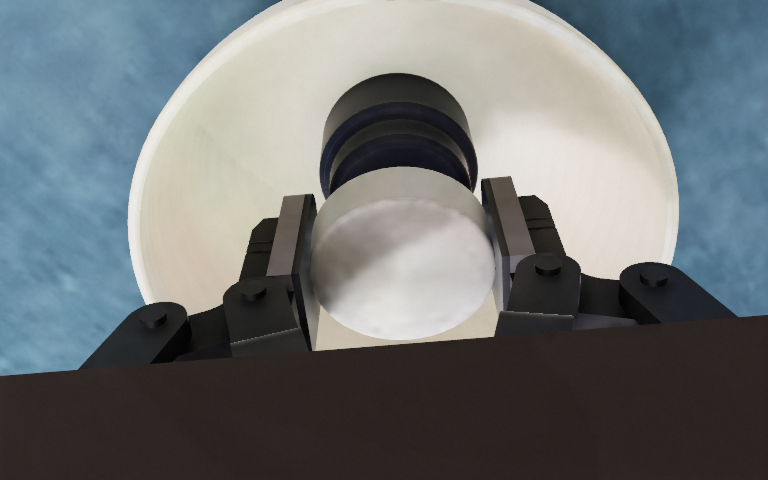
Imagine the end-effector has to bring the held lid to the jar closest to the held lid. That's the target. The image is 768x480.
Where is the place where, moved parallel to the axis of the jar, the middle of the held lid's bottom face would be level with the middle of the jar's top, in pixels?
(398, 203)

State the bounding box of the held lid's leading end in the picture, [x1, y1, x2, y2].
[311, 164, 489, 304]

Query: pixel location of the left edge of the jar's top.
(329, 207)

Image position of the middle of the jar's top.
(400, 202)

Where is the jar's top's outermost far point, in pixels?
(405, 260)

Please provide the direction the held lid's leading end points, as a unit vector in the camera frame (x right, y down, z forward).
[-0.02, -0.63, 0.78]

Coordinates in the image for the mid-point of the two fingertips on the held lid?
(400, 232)

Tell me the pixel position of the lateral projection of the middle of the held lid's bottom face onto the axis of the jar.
(403, 238)

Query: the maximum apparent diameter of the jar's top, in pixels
142

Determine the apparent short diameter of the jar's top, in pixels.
119

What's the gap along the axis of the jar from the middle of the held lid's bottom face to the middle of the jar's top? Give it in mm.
15.3 mm

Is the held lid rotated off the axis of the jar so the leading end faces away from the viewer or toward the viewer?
toward

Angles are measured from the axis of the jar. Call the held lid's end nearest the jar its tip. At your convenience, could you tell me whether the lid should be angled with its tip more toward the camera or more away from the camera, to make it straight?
Away

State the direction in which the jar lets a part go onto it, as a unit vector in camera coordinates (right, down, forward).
[-0.02, -0.56, 0.83]

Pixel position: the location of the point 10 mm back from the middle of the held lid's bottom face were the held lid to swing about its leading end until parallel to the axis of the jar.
(402, 265)

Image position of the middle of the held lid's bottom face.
(400, 239)
